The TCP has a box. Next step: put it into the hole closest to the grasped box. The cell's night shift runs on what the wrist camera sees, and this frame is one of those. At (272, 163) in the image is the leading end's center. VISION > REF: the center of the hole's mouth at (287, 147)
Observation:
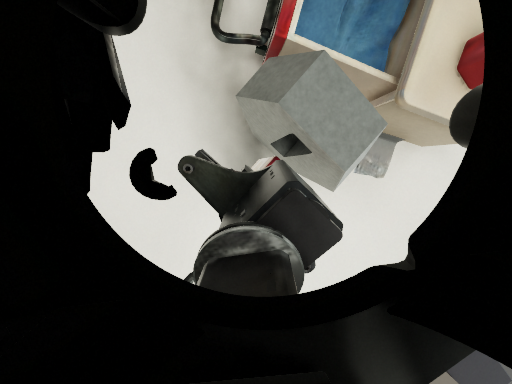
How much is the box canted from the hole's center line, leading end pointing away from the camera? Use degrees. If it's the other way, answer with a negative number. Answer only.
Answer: 0.7

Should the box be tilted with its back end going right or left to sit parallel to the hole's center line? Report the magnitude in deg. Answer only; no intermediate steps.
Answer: Right, 0.4°

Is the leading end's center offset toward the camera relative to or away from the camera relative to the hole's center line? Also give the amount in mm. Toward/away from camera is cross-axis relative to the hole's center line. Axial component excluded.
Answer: Can't tell exactly from this view: somewhere between 1.0 mm toward and 14.0 mm away. I'd look again from closer, or from another side.
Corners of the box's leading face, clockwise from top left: (259, 158), (276, 154), (291, 169), (270, 168)
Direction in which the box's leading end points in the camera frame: [0.67, -0.75, 0.01]
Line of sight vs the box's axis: 80.1°
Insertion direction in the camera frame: [0.66, -0.75, 0.00]
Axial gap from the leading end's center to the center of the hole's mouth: 19.3 mm
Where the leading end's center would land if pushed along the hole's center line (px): (285, 148)
